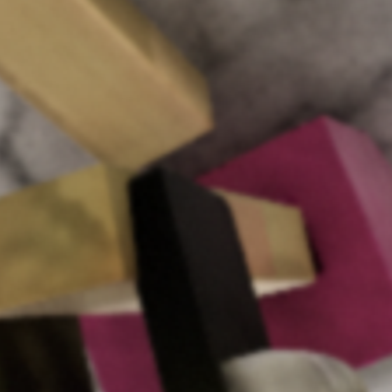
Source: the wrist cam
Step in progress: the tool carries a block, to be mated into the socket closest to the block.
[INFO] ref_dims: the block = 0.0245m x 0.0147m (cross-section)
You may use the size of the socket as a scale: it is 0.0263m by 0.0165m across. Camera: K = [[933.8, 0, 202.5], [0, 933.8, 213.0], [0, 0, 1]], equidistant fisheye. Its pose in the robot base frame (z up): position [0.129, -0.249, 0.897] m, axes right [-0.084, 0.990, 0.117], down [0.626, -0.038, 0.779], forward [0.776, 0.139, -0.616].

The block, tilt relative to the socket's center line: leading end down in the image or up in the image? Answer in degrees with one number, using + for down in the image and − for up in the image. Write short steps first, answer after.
Leading end at (251, 259)
50 mm back along its center line: (125, 250)
If it were straight, that would be at (129, 267)
The difference has a component of 17.5 px up in the image
At about 6.78 px/mm, that's 17.5 / 6.78 = 2.6 mm
Its tail end leans asin(2.6 / 50) = 3° that way, so its leading end points down in the image
=> 3
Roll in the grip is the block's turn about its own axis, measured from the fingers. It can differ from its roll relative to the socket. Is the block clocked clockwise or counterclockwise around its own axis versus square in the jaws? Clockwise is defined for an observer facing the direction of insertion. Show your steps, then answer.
Across its leading end, its midline runs from (243, 223) to (258, 295)
Square in the fingers, that would run from (239, 224) to (262, 294)
So it's rolled about 7° clockwise
=> clockwise
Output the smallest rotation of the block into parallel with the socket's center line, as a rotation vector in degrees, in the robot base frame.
[-2, 2, 0]
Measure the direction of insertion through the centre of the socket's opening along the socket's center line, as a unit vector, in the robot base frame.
[0.69, 0.53, -0.50]
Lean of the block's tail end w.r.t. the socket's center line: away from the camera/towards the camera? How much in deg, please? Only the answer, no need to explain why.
away, 1°
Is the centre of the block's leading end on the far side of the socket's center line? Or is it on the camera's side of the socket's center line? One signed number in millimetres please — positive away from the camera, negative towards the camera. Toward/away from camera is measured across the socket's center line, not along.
-1.6
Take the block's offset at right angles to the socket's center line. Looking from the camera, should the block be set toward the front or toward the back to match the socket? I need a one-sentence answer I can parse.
It should be set toward the back.
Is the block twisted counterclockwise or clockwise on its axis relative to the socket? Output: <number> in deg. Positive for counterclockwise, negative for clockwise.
-10
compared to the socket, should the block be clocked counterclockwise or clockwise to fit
counterclockwise
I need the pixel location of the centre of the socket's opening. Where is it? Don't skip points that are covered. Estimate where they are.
(252, 258)
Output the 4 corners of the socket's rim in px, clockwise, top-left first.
(183, 246), (293, 194), (325, 270), (212, 320)
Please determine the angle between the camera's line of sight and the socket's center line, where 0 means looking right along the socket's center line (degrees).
21°
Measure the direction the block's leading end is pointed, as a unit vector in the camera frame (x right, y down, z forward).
[0.42, 0.07, 0.91]
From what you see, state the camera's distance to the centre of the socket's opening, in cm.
18.8 cm
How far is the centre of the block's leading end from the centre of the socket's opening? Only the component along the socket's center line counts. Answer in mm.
4.7 mm
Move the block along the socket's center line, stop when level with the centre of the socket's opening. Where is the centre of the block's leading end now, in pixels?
(259, 258)
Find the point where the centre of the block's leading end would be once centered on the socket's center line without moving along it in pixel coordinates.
(243, 259)
